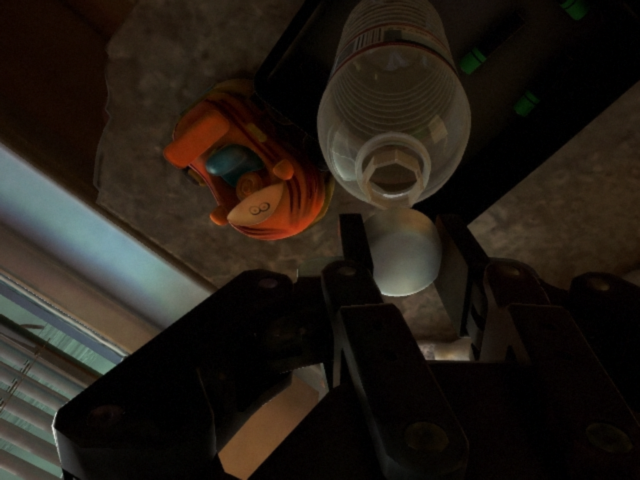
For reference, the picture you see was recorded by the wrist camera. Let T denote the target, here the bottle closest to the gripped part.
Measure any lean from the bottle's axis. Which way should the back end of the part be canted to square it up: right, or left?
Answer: It should be canted left.

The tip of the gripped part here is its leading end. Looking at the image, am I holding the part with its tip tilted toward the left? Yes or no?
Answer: Yes

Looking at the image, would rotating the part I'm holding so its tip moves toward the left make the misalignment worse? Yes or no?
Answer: Yes

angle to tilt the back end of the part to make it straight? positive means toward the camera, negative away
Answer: -3.1°

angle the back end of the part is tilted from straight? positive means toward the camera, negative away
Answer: +3.1°

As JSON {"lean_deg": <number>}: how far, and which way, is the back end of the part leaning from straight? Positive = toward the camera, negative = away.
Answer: {"lean_deg": 3.1}

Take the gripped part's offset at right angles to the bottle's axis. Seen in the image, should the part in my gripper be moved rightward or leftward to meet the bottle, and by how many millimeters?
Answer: Leftward, 0.9 mm

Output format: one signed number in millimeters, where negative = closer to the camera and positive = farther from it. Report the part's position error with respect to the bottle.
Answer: 5.3
